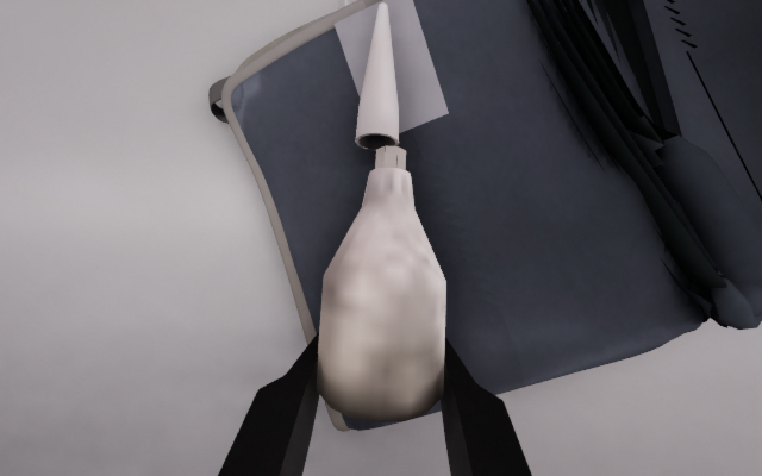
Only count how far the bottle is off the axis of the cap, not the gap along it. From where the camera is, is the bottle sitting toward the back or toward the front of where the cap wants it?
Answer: back
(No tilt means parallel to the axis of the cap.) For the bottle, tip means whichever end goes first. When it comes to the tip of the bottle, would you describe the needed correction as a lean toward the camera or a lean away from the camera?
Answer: Toward
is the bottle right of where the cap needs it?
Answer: yes
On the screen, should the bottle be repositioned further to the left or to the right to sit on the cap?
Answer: It should be repositioned further to the left.
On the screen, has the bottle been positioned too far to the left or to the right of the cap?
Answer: It has been positioned too far to the right.
